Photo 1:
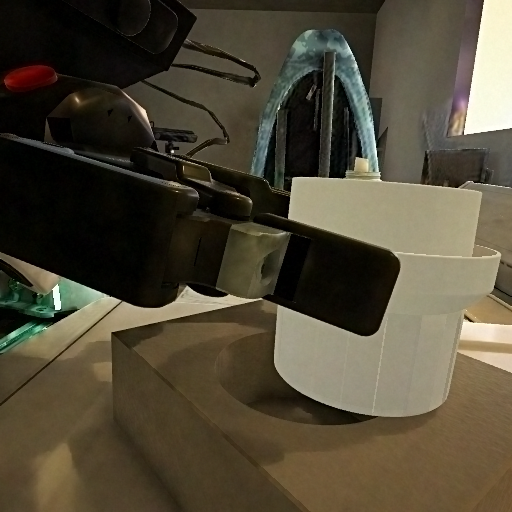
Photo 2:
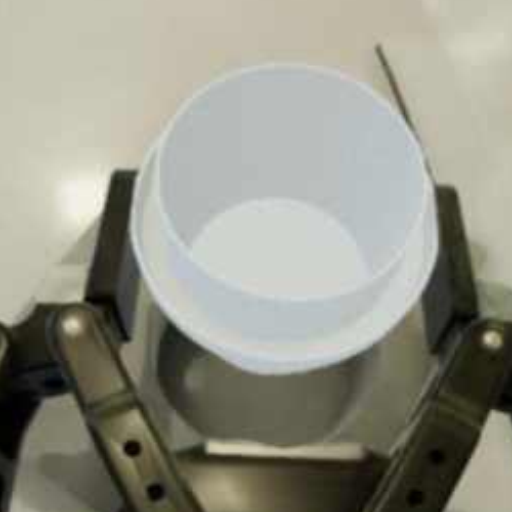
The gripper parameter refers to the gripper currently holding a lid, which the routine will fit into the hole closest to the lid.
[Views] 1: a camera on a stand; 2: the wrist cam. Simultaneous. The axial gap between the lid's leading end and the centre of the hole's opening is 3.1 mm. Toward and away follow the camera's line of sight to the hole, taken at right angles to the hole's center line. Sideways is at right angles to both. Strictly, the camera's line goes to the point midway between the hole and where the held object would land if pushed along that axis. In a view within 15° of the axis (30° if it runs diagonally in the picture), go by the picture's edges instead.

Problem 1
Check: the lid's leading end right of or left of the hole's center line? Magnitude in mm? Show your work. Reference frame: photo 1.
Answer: Bottom at (356, 372), hole at (306, 367)
Gap along the axis ≈ 3.1 mm
Pushed straight in, it lands at (355, 381)
Its miss has a component of 50.4 px right
Scale that way ≈ 2.84 px/mm
Offset = 50.4 / 2.84 = 17.7 mm
Answer: 17.7 mm right

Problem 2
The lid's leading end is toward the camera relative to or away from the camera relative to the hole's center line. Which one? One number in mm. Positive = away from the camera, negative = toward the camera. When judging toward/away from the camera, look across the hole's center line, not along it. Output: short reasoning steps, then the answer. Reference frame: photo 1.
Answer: Photo 1: bottom at (356, 372), hole at (306, 367)
Photo 2: bottom at (275, 280), hole at (267, 341)
Let g be the gap along the axis, d the offset away from photo 1's camera, and s the offset to the right in photo 1
s ≈ 17.7 mm
In photo 1 it looks 0.5 mm out along the axis: 0.89 g + 0.46 d - 0.03 s = 0.5
In photo 2 it looks -5.3 mm across the axis (right is positive): -0.87 d - 0.49 s = -5.3
Solving: g = 3.2 mm, d = -3.9 mm
Answer: -3.9

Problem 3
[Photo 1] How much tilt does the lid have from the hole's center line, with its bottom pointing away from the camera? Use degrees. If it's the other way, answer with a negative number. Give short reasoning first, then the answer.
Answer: If it were straight, the lid would be seen about 63° from end-on
It's seen about 67° from end-on
Its back end leans 67 - 63 = 4° away from the camera, so its bottom points toward the camera
Answer: -4

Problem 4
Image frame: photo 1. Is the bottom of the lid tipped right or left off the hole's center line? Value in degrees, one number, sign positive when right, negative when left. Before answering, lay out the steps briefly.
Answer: Bottom at (356, 372)
50 mm back along its center line: (375, 230)
If it were straight, that would be at (373, 231)
The difference has a component of 2.6 px right
At about 3.18 px/mm, that's 2.6 / 3.18 = 0.8 mm
Its back end leans asin(0.8 / 50) = 1° that way, so its bottom points left
Answer: -1
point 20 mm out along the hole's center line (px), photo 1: (310, 316)
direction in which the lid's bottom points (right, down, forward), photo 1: [-0.09, 0.98, 0.16]
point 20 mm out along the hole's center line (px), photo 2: (276, 322)
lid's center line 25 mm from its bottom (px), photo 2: (280, 246)
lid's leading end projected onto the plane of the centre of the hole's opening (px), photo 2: (274, 284)
